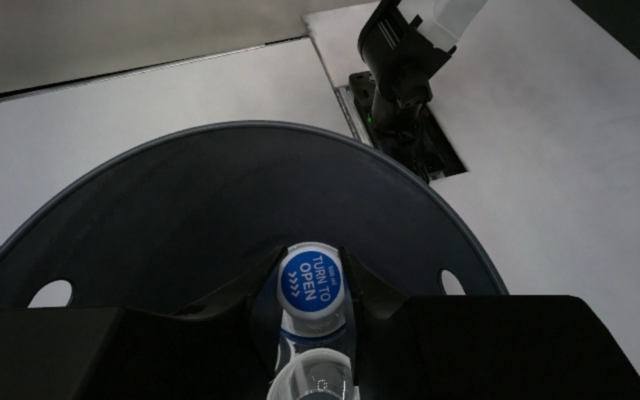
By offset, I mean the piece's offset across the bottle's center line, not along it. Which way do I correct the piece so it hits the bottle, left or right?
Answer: left

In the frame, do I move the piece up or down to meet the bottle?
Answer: up

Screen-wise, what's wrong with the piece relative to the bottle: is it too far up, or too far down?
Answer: It's too far down on the screen.
